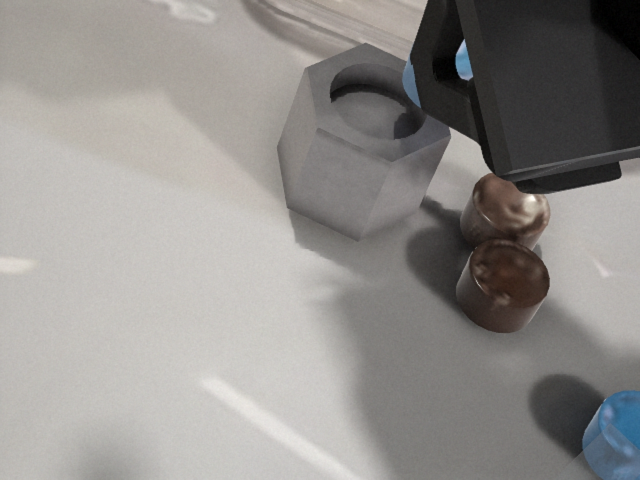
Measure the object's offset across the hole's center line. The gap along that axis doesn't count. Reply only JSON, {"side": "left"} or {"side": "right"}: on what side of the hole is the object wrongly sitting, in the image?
{"side": "right"}
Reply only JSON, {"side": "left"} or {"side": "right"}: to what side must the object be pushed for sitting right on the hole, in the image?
{"side": "left"}
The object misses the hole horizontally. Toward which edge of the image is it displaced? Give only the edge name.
right
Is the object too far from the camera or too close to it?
Too far from the camera, by 6.6 mm.
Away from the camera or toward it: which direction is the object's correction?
Toward the camera.
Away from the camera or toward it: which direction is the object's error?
Away from the camera.
